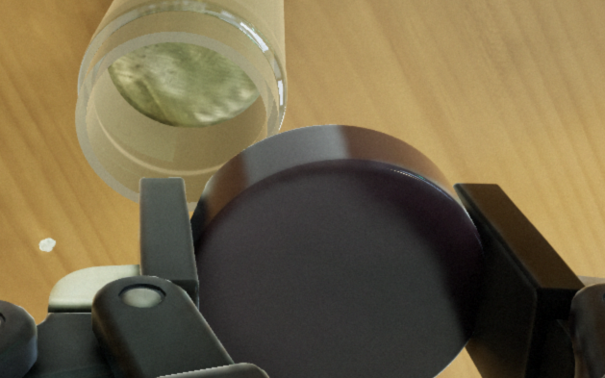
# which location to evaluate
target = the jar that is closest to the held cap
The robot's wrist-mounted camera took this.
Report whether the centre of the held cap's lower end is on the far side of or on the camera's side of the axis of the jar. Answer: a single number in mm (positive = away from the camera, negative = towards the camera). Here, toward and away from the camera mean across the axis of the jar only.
2
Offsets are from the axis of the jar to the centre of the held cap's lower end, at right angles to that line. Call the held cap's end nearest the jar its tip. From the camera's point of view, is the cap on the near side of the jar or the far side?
The far side.
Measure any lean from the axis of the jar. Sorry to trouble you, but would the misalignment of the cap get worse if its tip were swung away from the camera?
Yes
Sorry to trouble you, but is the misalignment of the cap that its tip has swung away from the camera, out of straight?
Yes
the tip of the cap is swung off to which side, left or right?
left
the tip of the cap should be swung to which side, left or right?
right
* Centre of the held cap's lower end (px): (321, 252)
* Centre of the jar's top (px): (175, 125)
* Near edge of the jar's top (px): (177, 30)
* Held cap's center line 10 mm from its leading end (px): (332, 289)
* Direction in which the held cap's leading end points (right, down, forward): [0.02, -0.41, 0.91]
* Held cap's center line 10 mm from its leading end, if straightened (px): (324, 291)
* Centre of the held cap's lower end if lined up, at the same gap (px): (157, 232)
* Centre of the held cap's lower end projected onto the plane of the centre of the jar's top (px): (312, 140)
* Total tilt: 7 degrees
